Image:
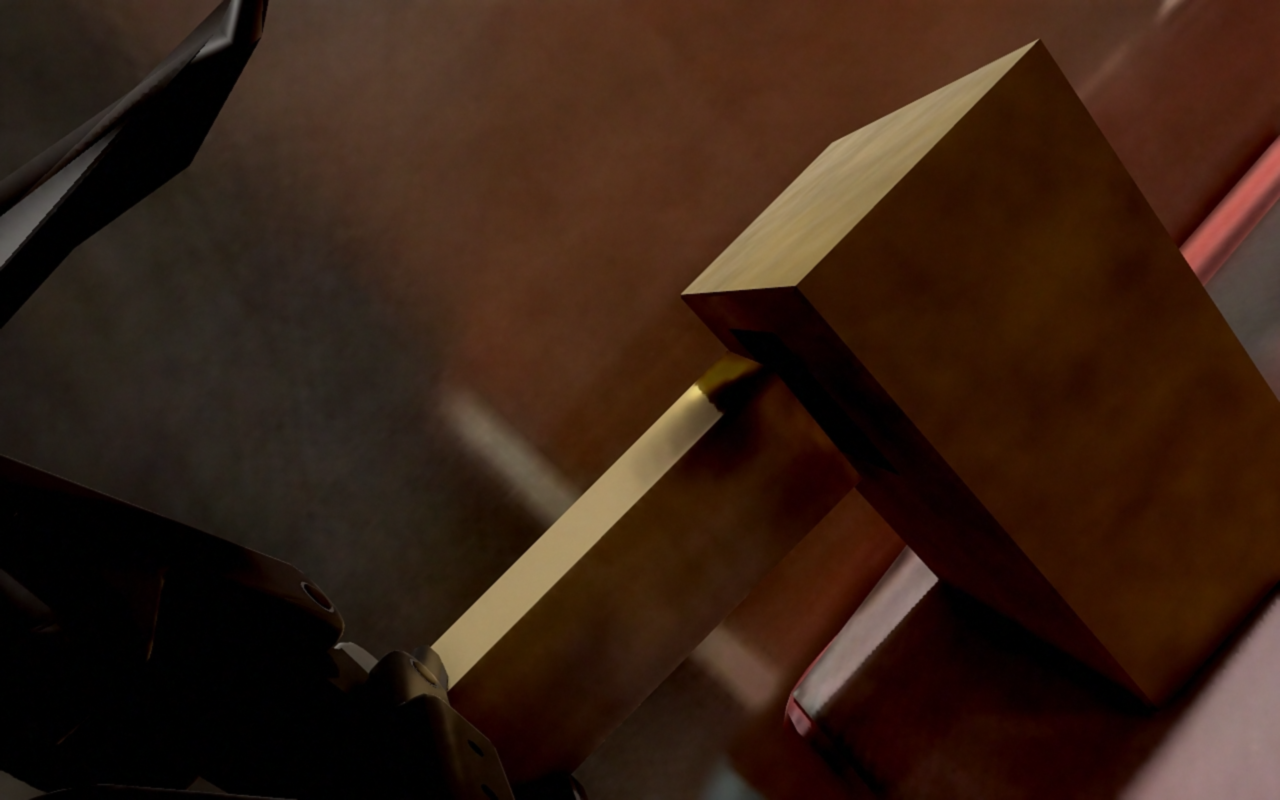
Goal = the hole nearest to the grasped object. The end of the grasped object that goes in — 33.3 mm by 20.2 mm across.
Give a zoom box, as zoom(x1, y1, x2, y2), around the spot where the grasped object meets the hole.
zoom(370, 90, 1080, 800)
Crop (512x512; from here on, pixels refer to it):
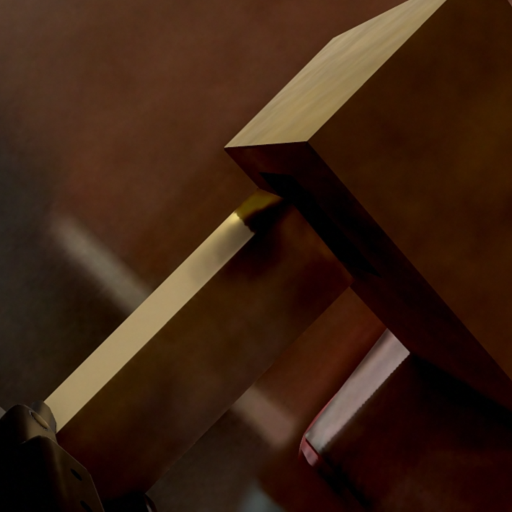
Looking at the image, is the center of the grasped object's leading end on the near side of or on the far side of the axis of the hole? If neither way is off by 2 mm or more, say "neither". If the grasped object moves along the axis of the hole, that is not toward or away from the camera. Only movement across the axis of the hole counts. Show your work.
Leading end at x=306, y=232, hole at x=317, y=222
Gap along the axis ≈ 3.4 mm
Pushed straight in, it lands at x=314, y=224
Its miss has a component of 3.4 px to the far side
Scale that way ≈ 0.77 px/mm
Offset = 3.4 / 0.77 = 4.4 mm
So: Far side
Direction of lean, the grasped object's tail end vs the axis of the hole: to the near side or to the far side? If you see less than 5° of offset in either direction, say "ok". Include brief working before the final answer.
Leading end at x=306, y=232
50 mm back along its center line: x=183, y=355
If it were straight, that would be at x=184, y=357
The difference has a component of 0.2 px to the far side
At about 0.57 px/mm, that's 0.2 / 0.57 = 0.4 mm
Its tail end leans asin(0.4 / 50) = 0° that way
So: ok
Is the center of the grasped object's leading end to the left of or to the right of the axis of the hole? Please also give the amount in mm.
0.1 mm left
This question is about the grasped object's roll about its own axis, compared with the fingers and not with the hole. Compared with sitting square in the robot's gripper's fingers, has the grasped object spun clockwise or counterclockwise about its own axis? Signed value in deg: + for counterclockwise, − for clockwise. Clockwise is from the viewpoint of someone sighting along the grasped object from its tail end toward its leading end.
-17
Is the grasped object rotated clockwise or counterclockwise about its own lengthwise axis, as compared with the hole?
Clockwise
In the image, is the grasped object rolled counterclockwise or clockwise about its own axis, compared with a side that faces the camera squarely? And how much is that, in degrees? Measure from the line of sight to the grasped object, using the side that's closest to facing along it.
31° clockwise
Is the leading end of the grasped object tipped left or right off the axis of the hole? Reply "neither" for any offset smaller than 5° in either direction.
neither
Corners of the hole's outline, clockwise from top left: x=257, y=171, x=291, y=174, x=383, y=279, x=337, y=259
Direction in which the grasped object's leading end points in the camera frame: [0.71, -0.70, 0.04]
